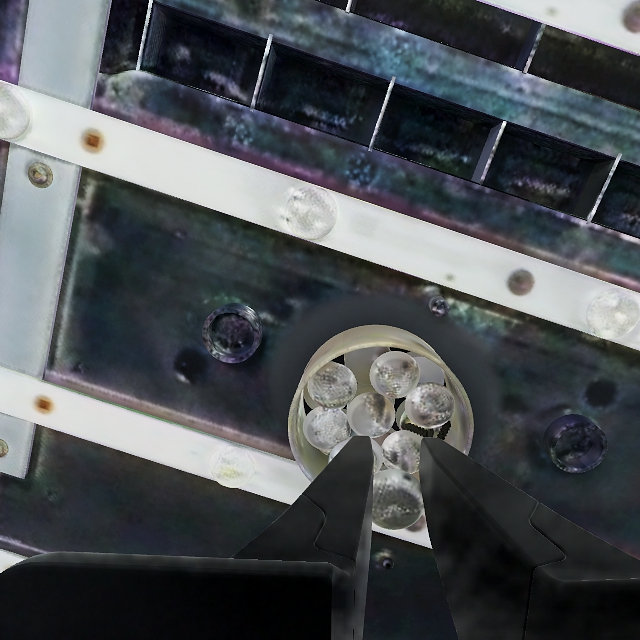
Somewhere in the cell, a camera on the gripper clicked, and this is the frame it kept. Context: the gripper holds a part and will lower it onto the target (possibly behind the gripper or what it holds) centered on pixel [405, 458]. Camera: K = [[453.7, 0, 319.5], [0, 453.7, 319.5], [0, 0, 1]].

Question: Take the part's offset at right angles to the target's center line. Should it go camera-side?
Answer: No.
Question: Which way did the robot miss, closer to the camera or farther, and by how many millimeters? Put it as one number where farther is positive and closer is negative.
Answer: -11.5 mm
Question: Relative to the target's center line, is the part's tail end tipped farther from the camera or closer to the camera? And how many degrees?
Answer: closer, 2°
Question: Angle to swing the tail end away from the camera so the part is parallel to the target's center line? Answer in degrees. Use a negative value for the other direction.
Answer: 2
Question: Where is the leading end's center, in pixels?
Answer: x=392, y=497
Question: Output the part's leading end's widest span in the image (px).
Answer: 65 px
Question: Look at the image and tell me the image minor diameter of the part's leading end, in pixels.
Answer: 57 px
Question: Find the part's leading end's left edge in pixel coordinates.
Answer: x=360, y=502
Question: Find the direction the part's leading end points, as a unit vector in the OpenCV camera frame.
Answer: [0.07, -0.22, 0.97]
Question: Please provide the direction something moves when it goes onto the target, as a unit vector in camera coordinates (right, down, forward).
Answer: [0.05, -0.25, 0.97]
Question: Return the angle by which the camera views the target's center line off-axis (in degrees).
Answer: 32°
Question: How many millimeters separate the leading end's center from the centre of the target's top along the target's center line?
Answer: 34.6 mm
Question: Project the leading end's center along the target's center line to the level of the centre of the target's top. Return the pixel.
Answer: x=381, y=429
